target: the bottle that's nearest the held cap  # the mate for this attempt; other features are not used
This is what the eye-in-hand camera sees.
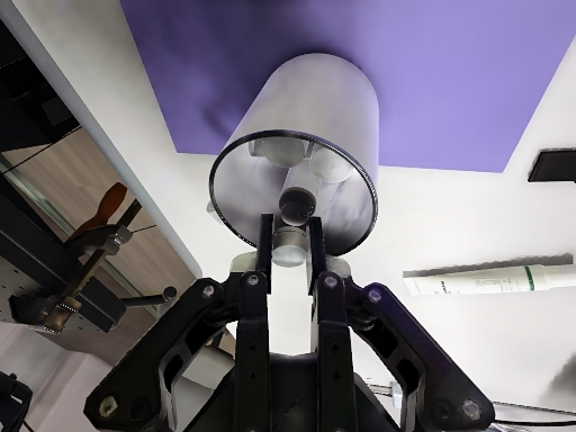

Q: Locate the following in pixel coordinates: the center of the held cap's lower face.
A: (288, 238)
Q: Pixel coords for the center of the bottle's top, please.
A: (293, 216)
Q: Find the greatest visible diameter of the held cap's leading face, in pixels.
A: 37
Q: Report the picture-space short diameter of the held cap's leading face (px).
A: 23
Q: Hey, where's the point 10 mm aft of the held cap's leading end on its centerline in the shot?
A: (289, 252)
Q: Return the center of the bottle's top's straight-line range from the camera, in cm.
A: 18.5 cm
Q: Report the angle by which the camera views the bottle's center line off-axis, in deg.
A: 46
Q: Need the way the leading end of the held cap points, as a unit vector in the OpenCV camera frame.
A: [0.00, -0.73, 0.69]
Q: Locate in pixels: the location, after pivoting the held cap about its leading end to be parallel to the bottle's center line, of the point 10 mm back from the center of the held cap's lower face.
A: (285, 251)
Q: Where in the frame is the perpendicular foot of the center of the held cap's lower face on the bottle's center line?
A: (288, 236)
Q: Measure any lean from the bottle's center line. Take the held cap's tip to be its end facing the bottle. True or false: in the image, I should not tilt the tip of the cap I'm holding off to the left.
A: True
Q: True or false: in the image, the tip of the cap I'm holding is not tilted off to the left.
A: False
